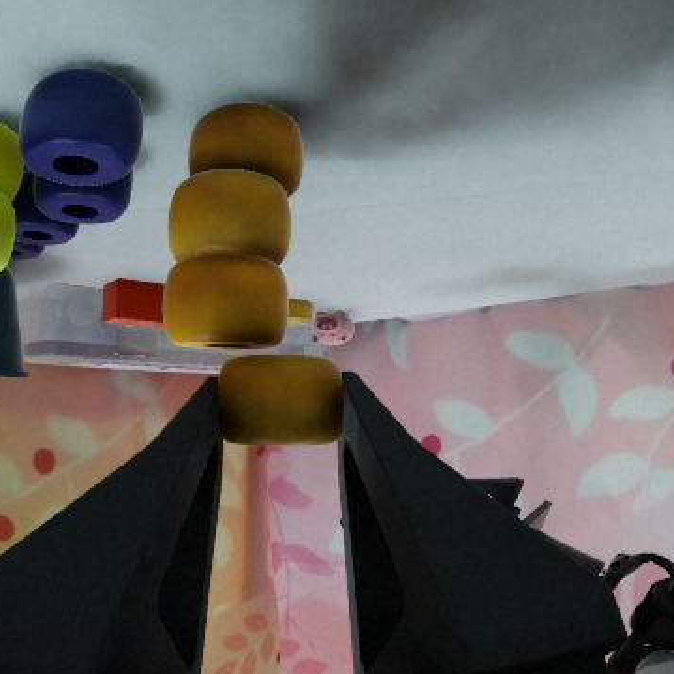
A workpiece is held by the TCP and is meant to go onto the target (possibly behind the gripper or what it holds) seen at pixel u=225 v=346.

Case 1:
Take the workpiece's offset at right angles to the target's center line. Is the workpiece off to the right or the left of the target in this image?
The right
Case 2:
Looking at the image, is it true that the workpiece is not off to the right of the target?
No
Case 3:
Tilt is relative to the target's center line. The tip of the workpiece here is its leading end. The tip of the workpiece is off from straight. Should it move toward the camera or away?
toward
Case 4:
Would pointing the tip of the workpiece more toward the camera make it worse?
No
